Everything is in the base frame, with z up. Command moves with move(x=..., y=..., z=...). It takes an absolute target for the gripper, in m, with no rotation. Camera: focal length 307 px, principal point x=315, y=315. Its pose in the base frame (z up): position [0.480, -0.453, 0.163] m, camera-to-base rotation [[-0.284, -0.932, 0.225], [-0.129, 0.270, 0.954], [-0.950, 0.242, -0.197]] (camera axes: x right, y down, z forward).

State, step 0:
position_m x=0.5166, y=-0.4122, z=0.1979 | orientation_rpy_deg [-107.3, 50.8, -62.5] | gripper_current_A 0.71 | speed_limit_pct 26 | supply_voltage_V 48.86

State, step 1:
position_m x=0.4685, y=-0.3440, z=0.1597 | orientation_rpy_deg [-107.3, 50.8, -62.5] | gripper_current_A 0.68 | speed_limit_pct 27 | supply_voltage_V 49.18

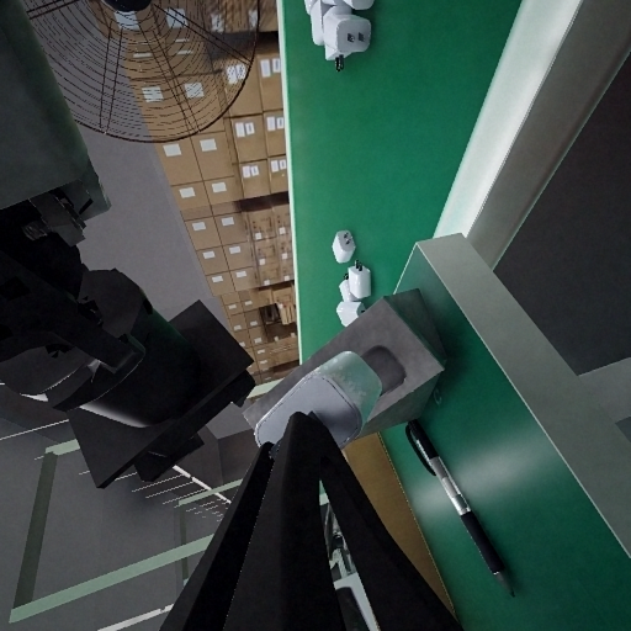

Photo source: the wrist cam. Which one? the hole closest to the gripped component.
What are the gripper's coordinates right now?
x=0.4685, y=-0.3440, z=0.1597

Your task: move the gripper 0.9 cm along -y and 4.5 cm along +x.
move(x=0.5135, y=-0.3530, z=0.1597)

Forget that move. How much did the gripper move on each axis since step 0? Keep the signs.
x=-0.0481, y=0.0682, z=-0.0382

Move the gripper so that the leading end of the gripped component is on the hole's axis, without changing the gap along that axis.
move(x=0.4560, y=-0.3406, z=0.1607)
